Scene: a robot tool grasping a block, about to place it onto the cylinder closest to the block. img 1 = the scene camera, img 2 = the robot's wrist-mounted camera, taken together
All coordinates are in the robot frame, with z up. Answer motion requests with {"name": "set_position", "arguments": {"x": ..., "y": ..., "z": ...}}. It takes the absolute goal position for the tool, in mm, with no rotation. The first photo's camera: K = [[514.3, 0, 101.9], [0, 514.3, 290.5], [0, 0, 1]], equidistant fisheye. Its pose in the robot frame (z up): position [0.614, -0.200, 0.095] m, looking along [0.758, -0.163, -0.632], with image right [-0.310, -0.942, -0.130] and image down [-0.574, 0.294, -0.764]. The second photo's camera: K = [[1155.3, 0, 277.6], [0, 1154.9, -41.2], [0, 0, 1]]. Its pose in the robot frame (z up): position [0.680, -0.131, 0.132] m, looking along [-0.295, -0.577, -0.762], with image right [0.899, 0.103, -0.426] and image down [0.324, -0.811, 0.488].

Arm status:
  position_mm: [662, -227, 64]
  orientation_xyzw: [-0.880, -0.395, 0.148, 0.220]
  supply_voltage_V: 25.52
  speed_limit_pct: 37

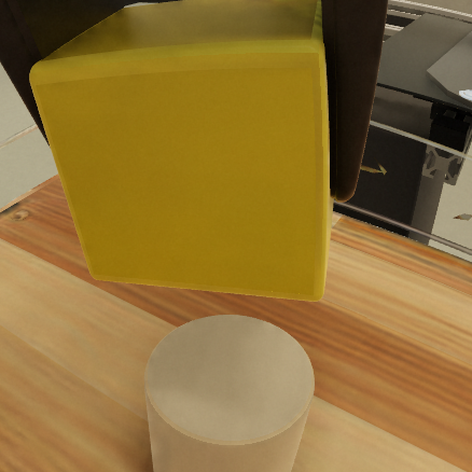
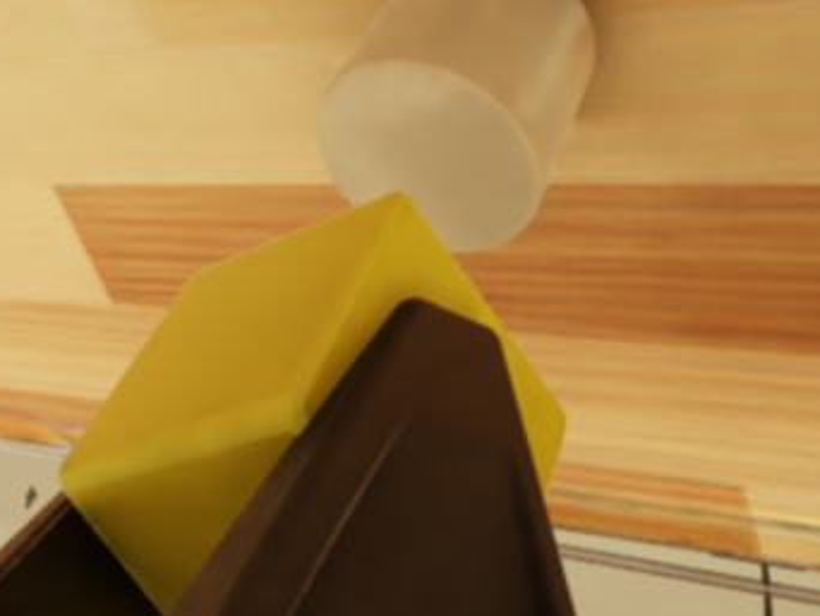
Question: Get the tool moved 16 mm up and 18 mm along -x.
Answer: {"name": "set_position", "arguments": {"x": 644, "y": -227, "z": 80}}
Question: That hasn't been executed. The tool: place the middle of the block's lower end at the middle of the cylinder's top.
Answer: {"name": "set_position", "arguments": {"x": 658, "y": -226, "z": 38}}
